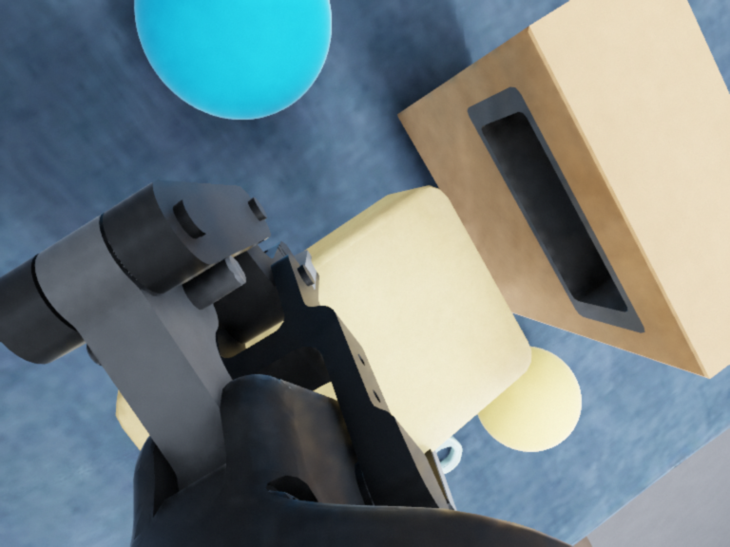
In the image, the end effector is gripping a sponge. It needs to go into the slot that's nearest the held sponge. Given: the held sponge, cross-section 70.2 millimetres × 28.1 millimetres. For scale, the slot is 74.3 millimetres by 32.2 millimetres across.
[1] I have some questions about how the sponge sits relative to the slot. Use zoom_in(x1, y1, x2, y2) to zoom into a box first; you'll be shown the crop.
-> zoom_in(310, 0, 730, 420)
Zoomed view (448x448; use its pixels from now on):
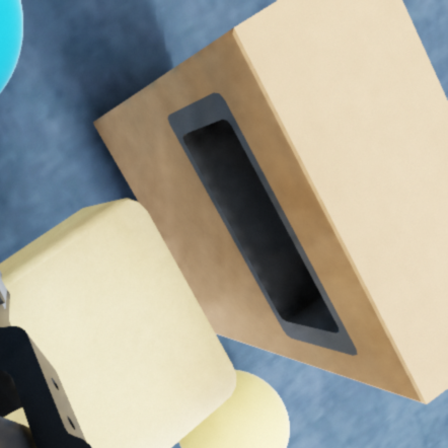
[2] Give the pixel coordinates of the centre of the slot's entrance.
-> [257, 230]
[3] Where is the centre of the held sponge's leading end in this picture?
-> [170, 289]
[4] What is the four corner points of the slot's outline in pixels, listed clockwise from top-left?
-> [180, 135], [227, 117], [342, 334], [282, 320]
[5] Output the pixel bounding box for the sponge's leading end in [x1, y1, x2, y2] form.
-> [101, 197, 242, 377]
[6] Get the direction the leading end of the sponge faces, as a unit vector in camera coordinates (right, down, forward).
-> [0.78, -0.56, 0.28]
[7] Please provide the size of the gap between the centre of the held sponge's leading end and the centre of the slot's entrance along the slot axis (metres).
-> 0.0338 m
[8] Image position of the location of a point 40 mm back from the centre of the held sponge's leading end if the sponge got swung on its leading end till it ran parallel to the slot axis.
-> [64, 360]
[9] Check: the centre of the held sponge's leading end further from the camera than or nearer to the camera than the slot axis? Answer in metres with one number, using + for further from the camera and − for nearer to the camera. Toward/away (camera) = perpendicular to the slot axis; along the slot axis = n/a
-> +0.0024
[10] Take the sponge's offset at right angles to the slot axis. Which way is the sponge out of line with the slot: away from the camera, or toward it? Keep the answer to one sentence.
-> It is out of line away from the camera.
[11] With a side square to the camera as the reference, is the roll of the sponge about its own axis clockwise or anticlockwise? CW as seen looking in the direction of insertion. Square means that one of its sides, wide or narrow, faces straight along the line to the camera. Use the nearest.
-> Clockwise
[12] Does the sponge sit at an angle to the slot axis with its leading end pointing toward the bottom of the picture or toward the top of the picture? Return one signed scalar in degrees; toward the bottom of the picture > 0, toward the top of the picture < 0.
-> -3
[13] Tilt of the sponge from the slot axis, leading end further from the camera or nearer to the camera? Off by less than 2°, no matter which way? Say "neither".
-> Further
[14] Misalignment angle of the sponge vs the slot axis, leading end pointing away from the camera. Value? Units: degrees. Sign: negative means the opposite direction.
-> +9
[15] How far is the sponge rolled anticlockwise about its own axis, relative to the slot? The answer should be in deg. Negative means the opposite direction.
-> -2
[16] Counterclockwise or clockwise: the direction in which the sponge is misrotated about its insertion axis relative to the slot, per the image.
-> clockwise
